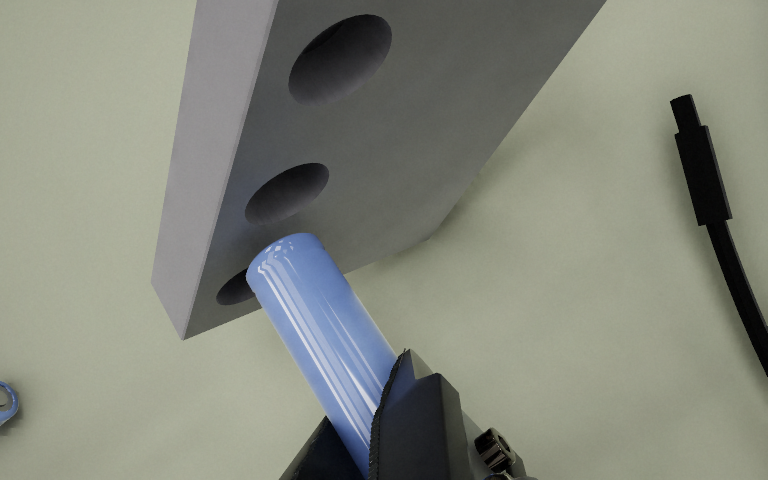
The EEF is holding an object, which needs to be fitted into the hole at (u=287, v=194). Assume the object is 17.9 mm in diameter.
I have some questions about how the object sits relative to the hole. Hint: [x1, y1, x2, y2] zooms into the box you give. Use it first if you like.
[130, 80, 480, 430]
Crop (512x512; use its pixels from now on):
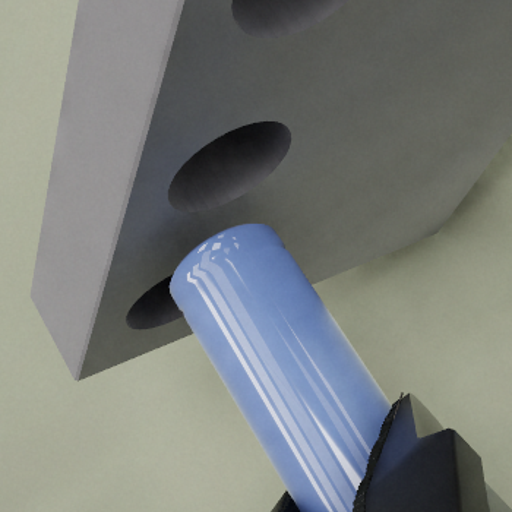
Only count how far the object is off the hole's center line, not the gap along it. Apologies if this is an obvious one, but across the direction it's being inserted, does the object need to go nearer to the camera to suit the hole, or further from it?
nearer
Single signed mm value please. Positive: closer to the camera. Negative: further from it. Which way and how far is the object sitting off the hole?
-12.5
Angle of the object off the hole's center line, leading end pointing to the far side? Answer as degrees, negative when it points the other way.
4
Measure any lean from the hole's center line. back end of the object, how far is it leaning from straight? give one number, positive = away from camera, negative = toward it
-4°
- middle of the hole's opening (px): (231, 168)
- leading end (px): (221, 258)
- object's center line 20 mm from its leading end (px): (289, 367)
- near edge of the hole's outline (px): (215, 139)
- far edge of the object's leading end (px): (235, 278)
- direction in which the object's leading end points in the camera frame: [-0.54, -0.76, 0.37]
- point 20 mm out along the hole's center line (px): (304, 283)
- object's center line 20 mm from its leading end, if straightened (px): (289, 370)
